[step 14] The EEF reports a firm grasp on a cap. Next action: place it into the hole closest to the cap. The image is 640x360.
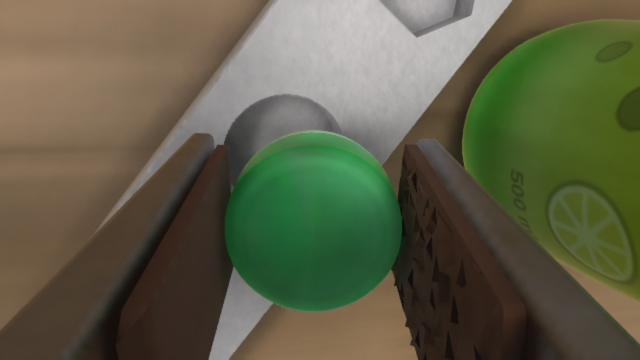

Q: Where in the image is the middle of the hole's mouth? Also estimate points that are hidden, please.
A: (285, 157)

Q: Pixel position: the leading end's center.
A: (313, 205)

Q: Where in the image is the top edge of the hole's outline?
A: (284, 94)

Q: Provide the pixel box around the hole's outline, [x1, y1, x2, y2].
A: [222, 94, 346, 216]

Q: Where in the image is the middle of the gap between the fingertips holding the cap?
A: (313, 207)

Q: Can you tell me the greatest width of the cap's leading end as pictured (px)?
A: 153 px

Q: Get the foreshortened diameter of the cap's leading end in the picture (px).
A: 144 px

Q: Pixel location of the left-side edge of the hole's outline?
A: (222, 161)

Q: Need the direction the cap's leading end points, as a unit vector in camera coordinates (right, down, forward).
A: [-0.01, -0.28, 0.96]

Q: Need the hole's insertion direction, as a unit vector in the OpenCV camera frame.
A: [-0.25, -0.27, 0.93]

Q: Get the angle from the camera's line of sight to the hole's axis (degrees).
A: 17°

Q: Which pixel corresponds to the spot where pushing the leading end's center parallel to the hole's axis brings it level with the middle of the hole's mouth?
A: (285, 168)

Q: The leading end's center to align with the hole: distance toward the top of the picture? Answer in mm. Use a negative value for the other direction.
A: 2.6

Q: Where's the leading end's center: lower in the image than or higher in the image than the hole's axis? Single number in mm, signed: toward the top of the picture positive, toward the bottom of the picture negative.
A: -2.6

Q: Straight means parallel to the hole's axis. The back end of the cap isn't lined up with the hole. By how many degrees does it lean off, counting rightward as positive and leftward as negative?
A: -14°

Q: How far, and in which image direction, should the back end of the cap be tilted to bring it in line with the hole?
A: 14° to the right
